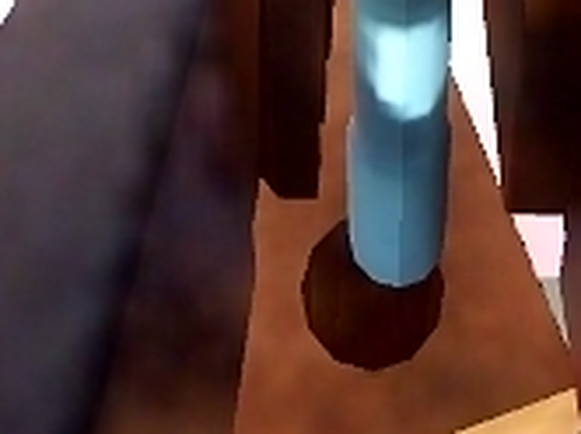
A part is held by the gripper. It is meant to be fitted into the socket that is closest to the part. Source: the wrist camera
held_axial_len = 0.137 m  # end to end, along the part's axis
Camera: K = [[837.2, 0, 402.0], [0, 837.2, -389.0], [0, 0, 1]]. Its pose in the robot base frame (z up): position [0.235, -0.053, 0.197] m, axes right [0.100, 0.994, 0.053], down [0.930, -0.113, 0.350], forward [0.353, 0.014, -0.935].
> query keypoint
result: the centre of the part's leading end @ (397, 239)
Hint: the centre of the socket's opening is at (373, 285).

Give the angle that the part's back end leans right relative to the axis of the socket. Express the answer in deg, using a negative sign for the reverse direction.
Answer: -1
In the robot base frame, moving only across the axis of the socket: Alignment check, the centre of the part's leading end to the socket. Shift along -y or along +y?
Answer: -y
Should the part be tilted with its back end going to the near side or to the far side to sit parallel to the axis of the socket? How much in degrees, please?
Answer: Far side, 3 degrees
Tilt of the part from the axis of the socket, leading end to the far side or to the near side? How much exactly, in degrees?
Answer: Far side, 3 degrees
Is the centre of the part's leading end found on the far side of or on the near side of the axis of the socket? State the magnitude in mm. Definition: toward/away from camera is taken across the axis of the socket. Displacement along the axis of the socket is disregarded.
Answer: Far side, 2 mm
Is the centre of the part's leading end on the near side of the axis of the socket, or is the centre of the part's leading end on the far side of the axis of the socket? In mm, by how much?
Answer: Far side, 2 mm
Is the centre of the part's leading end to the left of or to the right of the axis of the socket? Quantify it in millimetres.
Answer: Right, 3 mm
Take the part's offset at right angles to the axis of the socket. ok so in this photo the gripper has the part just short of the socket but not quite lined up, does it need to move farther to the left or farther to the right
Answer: farther to the left
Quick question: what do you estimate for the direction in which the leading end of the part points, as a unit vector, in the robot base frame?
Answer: [0.99, -0.11, -0.05]
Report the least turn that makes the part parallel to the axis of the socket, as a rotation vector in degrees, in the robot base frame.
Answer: [0, -3, -1]
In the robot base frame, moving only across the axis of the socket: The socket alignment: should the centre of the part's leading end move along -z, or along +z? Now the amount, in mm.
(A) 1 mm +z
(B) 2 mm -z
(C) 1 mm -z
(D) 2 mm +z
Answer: D
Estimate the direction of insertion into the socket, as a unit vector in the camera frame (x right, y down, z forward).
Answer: [-0.03, 0.94, 0.35]
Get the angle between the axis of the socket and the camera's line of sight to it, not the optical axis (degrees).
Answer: 31 degrees
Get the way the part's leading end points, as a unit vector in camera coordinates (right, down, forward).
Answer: [-0.02, 0.92, 0.40]
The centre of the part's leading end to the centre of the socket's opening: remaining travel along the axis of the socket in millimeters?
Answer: 4 mm
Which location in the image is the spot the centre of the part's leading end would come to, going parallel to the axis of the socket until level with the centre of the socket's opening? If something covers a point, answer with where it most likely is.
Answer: (396, 264)
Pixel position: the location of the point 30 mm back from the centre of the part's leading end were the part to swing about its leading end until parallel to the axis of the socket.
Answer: (406, 44)
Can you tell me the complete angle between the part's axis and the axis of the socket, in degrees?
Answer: 3 degrees
